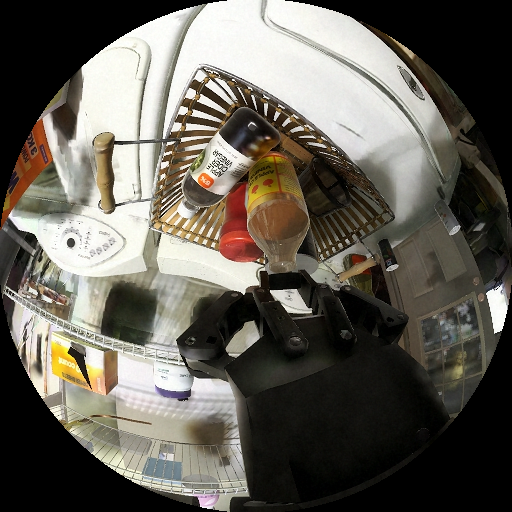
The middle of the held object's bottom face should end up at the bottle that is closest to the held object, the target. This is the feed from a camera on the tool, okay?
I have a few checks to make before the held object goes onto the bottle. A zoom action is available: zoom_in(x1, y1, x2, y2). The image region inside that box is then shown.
zoom_in(240, 210, 340, 310)
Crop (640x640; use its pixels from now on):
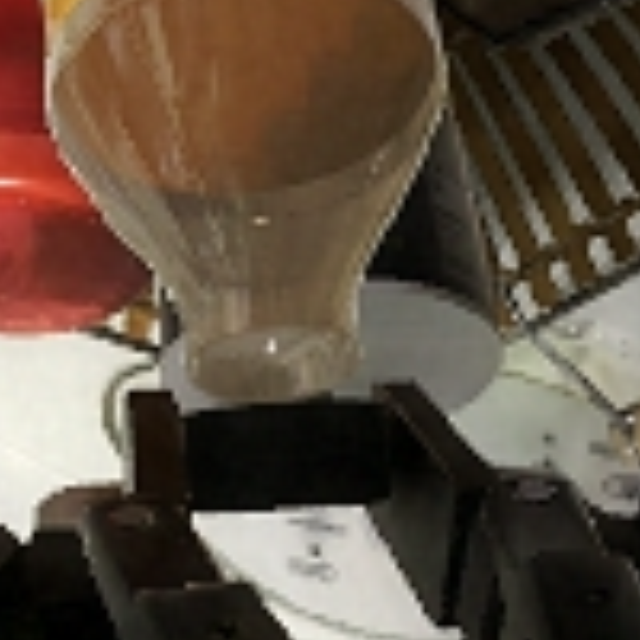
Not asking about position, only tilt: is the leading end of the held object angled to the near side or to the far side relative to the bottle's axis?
Near side
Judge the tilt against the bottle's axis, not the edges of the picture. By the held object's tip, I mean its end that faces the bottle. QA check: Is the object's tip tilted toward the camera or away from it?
The tip is tilted 19° toward the camera.
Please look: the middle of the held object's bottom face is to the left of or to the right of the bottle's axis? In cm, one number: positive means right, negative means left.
0.08
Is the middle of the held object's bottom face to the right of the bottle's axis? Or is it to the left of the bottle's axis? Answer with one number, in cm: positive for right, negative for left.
0.08
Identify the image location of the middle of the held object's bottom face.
(281, 411)
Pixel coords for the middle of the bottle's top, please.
(273, 367)
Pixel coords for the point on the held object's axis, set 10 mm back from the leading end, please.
(285, 481)
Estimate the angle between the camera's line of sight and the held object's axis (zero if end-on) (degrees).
85°
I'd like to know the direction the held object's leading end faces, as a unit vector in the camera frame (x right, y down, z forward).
[-0.04, -0.98, 0.20]
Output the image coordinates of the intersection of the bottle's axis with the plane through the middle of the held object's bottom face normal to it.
(277, 419)
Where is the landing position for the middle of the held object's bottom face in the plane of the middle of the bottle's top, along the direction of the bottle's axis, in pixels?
(278, 358)
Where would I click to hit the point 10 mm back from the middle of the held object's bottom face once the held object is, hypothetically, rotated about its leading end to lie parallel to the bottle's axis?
(285, 476)
